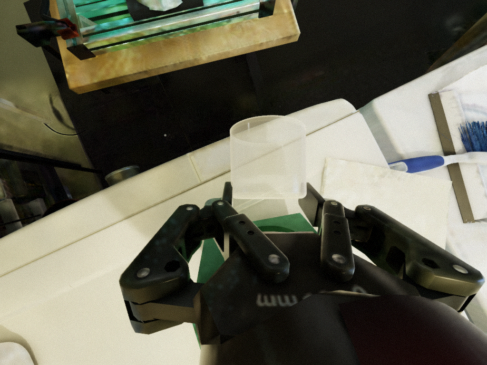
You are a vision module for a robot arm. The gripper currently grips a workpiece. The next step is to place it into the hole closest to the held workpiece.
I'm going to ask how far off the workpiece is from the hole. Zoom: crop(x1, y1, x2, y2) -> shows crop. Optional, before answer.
crop(140, 80, 360, 300)
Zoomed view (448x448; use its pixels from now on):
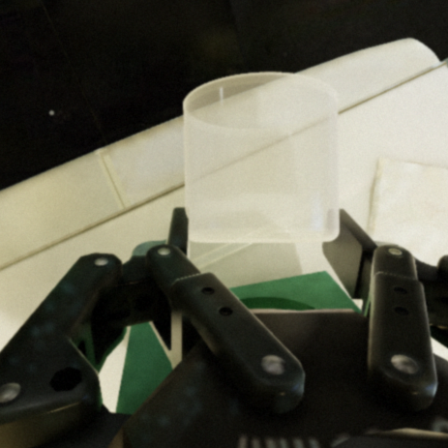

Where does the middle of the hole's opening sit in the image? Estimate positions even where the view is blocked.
(254, 341)

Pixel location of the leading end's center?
(260, 241)

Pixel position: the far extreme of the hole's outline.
(250, 297)

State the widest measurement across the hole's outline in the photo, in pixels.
174

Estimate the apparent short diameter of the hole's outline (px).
112

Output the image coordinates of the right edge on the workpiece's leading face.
(335, 241)

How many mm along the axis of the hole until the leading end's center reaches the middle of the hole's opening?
35.0 mm

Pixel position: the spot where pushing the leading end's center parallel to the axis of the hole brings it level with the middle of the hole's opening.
(269, 315)

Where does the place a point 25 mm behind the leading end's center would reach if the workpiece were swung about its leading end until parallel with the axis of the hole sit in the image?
(253, 183)

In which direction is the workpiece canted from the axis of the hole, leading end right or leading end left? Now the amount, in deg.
6° left

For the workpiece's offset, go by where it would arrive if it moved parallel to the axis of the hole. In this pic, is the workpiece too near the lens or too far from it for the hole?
Too far

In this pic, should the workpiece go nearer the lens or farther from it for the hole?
Nearer

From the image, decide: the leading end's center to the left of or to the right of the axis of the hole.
Right

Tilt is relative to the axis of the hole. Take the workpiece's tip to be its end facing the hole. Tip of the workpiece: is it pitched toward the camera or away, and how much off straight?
Toward, 24°
